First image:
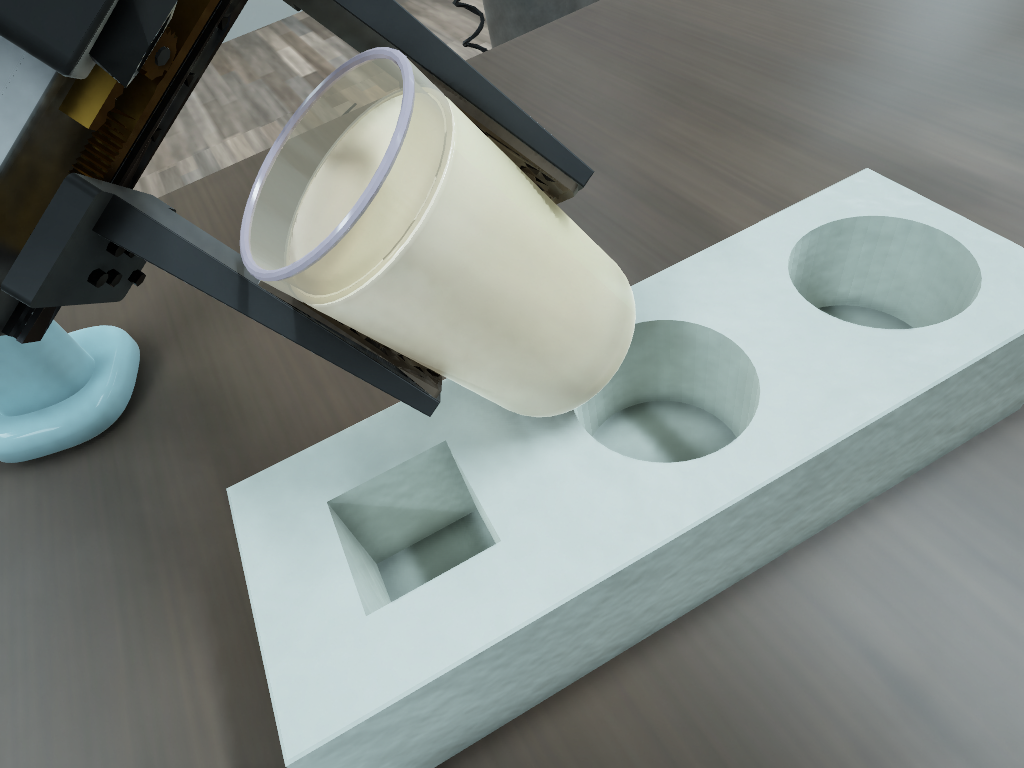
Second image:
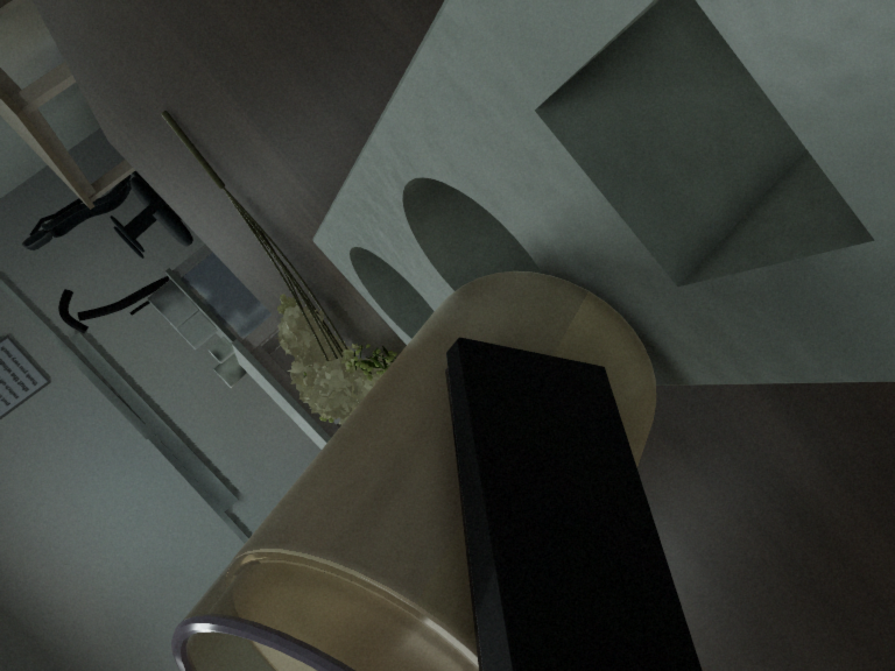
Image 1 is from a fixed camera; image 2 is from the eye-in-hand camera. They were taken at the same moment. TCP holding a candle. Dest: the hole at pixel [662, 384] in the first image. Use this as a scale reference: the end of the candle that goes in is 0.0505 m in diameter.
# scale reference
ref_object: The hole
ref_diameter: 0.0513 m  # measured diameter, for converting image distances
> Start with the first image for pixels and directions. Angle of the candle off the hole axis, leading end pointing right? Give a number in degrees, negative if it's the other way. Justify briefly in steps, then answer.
Leading end at [559, 336]
50 mm back along its center line: [437, 248]
If it were straight, that would be at [531, 182]
The difference has a component of 98.6 px left
At about 4.34 px/mm, that's 98.6 / 4.34 = 22.7 mm
Its rear end leans asin(22.7 / 50) = 27° that way, so its leading end points right
Answer: 27
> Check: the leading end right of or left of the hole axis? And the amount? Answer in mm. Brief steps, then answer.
Leading end at [559, 336], hole at [662, 384]
Gap along the axis ≈ 11.7 mm
Pushed straight in, it lands at [564, 363]
Its miss has a component of 94.7 px left
Scale that way ≈ 3.5 px/mm
Offset = 94.7 / 3.5 = 27.1 mm
Answer: left, 27.1 mm
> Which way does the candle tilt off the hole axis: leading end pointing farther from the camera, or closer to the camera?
farther
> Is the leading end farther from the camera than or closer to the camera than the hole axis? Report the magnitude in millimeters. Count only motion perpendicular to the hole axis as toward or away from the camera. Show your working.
The first image: leading end at [559, 336], hole at [662, 384]
The second image: leading end at [540, 368], hole at [478, 266]
Let g be the gap along the axis, d the offset away from the first image's camera, and s the offset to the right in the first image
s ≈ -27.0 mm
In the first image it looks 14.1 mm out along the axis: 0.64 g + 0.77 d + 0.09 s = 14.1
In the second image it looks 5.2 mm out along the axis: 0.93 g + 0.21 d + 0.3 s = 5.2
Solving: g = 11.6 mm, d = 11.8 mm
Answer: farther, 11.8 mm
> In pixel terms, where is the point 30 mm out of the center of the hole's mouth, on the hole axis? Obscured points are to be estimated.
[661, 306]
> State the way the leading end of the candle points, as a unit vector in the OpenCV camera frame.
[0.61, 0.35, 0.71]
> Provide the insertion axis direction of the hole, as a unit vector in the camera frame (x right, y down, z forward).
[0.18, 0.64, 0.75]
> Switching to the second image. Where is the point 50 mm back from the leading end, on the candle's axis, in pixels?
[438, 550]
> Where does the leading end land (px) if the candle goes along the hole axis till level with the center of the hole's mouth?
[575, 331]
